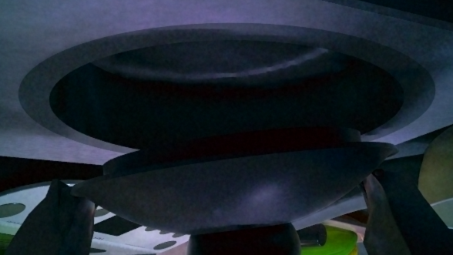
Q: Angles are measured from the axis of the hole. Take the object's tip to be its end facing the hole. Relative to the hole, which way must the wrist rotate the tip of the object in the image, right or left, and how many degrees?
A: Right, 7 degrees

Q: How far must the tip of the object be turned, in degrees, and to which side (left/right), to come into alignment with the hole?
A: 7 degrees, right

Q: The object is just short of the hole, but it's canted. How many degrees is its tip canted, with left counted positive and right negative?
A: +7°

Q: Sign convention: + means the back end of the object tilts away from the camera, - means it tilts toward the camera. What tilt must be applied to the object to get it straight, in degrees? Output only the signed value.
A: -8

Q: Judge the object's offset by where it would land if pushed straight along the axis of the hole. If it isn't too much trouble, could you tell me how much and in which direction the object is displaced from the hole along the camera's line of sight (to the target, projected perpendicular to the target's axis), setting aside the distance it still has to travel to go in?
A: 3.9 mm away from the camera

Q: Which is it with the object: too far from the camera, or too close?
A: Too far from the camera, 3.9 mm.

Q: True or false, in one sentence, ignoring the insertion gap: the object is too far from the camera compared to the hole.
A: True, it is too far from the camera.

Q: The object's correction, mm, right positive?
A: -0.9 mm
